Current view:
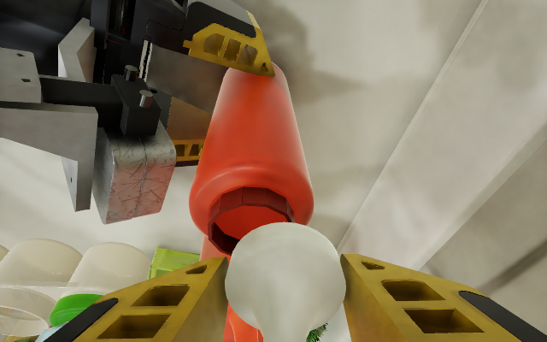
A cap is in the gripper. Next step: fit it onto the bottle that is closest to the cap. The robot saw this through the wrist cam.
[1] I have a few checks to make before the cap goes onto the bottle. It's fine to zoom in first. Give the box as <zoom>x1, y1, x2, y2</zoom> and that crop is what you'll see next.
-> <zoom>150, 102, 390, 342</zoom>
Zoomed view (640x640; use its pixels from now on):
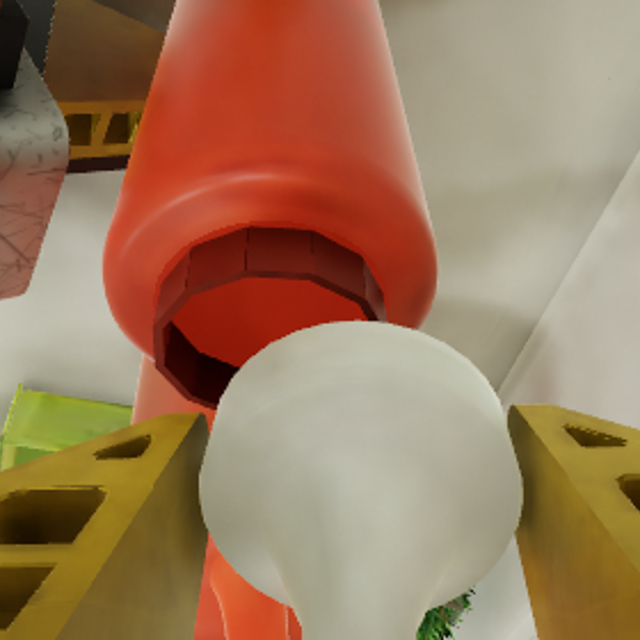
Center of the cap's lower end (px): (359, 440)

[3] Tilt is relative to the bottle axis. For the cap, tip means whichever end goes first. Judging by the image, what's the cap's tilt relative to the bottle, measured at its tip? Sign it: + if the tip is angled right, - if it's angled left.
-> 5°

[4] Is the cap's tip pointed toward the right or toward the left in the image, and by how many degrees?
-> Toward the right, 5°

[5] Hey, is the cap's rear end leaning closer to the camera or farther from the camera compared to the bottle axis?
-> Closer

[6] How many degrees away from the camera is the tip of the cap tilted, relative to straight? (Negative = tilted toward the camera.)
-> 18°
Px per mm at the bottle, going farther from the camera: 4.3

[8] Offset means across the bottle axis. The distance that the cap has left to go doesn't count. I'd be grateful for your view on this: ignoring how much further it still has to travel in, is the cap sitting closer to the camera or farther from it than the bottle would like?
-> farther

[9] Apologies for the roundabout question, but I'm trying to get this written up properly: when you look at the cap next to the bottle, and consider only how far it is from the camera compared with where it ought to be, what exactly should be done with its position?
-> Move it closer to the camera
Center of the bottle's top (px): (270, 353)
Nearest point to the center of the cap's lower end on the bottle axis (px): (269, 422)
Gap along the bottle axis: 1.14 cm
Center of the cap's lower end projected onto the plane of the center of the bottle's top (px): (352, 372)

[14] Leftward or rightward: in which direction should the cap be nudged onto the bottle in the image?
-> Leftward
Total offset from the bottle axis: 1.32 cm
